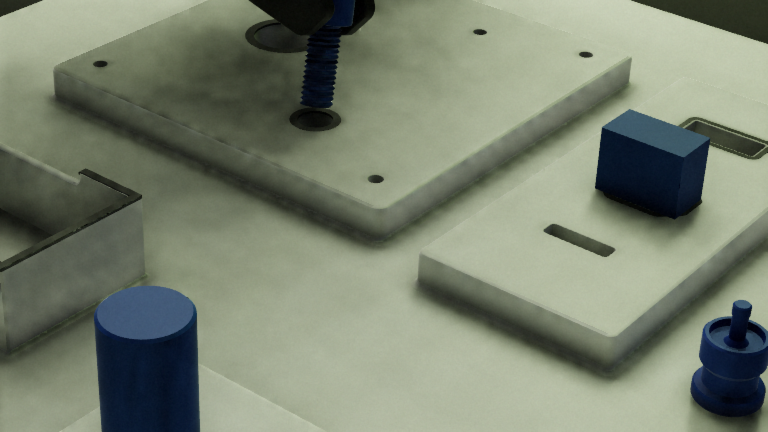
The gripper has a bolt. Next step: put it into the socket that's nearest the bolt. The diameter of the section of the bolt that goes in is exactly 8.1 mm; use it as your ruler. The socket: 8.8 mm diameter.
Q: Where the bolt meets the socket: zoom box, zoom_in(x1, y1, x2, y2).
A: zoom_in(240, 0, 420, 180)
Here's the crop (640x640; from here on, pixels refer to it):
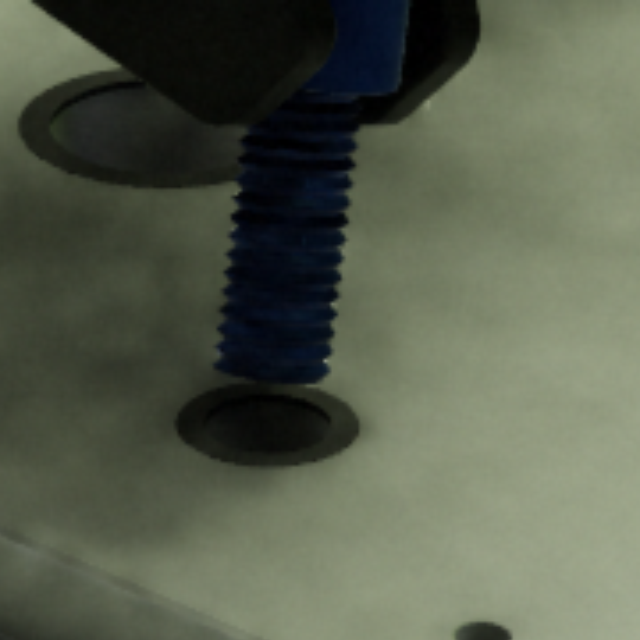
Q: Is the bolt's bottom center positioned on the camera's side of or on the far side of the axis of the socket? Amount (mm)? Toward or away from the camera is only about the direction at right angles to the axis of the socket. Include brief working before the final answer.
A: Bottom at [270, 374], socket at [267, 423]
Gap along the axis ≈ 3.5 mm
Pushed straight in, it lands at [270, 419]
Its miss has a component of 3.7 px away from the camera
Scale that way ≈ 6.72 px/mm
Offset = 3.7 / 6.72 = 0.6 mm
Final answer: Far side, 0.6 mm
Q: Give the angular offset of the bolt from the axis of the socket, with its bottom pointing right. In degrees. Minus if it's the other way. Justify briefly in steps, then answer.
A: Bottom at [270, 374]
20 mm back along its center line: [305, 85]
If it were straight, that would be at [274, 108]
The difference has a component of 30.7 px right
At about 14.82 px/mm, that's 30.7 / 14.82 = 2.1 mm
Its rear end leans asin(2.1 / 20) = 6° that way, so its bottom points left
Final answer: -6
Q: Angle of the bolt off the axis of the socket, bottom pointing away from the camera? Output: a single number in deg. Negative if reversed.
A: -18
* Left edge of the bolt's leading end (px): [211, 367]
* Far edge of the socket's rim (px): [268, 393]
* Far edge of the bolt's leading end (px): [268, 364]
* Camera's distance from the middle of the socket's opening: 40.8 cm
